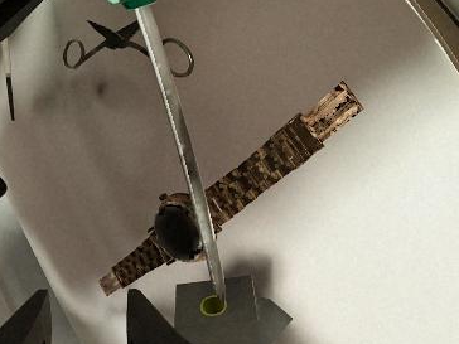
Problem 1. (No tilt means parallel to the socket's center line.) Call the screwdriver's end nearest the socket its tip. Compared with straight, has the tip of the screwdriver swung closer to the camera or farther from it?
closer
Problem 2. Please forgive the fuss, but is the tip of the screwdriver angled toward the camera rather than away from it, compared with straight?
Yes
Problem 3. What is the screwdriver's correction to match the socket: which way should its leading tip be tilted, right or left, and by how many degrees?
Left, 3 degrees
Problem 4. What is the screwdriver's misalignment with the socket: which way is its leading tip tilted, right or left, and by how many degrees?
Right, 3 degrees
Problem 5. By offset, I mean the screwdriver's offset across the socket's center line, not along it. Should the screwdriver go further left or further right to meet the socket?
left
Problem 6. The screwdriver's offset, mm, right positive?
4.0 mm
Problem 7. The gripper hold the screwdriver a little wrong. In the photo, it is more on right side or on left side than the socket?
Right side
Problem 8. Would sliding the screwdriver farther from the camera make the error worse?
No
